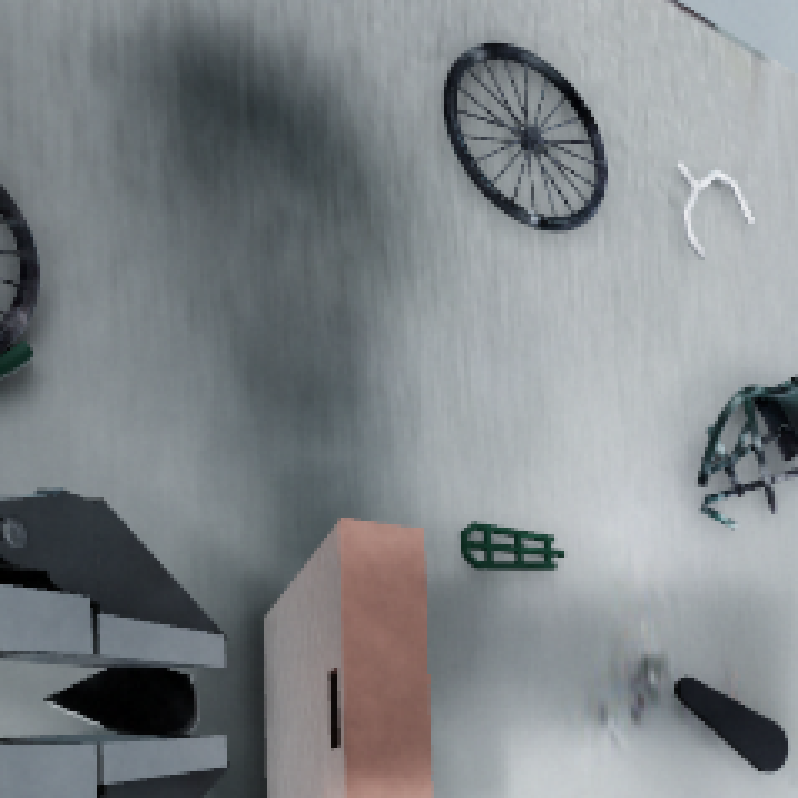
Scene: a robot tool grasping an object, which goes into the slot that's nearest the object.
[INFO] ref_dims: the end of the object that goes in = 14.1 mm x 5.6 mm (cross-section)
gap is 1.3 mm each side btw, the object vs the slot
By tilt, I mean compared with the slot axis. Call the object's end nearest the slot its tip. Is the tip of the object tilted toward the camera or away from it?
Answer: toward
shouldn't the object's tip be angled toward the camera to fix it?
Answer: no
